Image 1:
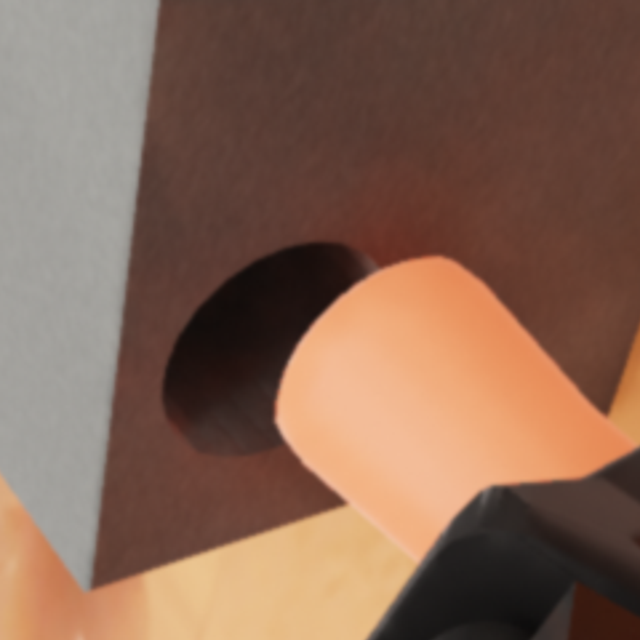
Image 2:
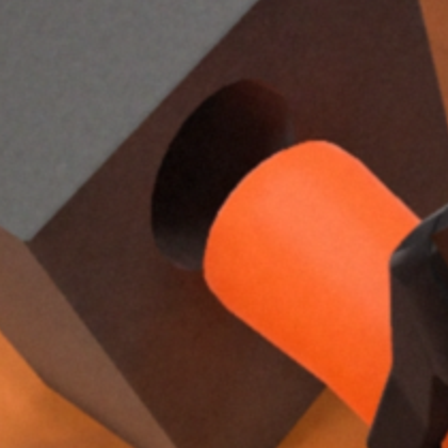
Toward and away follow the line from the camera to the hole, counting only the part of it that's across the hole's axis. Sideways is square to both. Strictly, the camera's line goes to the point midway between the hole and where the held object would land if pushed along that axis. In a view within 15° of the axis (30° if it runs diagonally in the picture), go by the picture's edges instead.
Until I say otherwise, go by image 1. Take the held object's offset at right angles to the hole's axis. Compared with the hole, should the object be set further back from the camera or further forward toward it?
Further forward

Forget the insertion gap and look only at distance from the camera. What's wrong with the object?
Too far from the camera.

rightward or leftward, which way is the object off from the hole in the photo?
rightward

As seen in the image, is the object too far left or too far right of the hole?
Too far right

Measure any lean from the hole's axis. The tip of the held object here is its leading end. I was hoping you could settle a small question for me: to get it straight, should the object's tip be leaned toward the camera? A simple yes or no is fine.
No

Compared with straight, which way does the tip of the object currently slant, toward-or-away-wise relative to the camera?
Toward the camera
